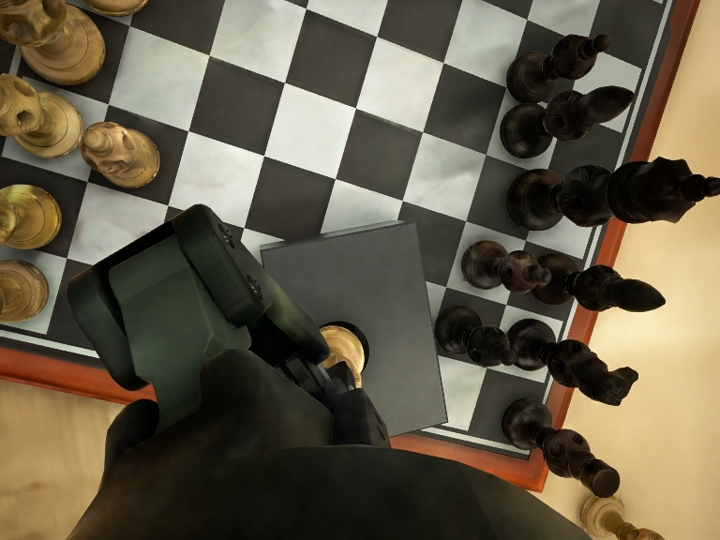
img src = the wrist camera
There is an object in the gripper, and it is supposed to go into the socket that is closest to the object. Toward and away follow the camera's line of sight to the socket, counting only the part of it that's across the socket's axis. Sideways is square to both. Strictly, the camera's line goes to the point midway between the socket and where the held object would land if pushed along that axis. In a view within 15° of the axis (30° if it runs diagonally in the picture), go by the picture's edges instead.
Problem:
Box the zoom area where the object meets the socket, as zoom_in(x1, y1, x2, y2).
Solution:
zoom_in(270, 290, 400, 420)
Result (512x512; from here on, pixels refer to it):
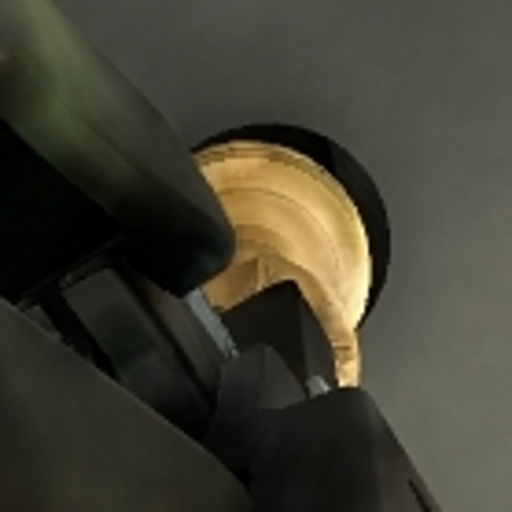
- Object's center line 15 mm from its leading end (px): (246, 289)
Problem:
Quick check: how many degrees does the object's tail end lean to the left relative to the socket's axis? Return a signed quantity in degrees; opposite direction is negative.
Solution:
+6
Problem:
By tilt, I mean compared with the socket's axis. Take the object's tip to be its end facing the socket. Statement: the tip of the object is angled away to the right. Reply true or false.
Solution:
true
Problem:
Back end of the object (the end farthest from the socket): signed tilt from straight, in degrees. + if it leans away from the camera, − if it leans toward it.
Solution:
-6°
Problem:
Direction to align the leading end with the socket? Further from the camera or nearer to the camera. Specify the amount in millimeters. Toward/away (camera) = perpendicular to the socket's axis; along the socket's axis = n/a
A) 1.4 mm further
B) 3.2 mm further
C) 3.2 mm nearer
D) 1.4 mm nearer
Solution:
A
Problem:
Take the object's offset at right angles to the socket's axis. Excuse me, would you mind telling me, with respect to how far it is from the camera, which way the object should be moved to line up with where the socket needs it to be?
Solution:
Farther from the camera
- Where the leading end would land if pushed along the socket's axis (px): (241, 250)
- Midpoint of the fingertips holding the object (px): (230, 423)
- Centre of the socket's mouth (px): (264, 250)
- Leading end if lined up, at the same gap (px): (269, 258)
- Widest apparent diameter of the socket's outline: 260 px
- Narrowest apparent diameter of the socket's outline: 246 px
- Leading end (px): (246, 259)
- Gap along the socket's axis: 3.9 mm
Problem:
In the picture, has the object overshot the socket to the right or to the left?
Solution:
It has overshot to the left.
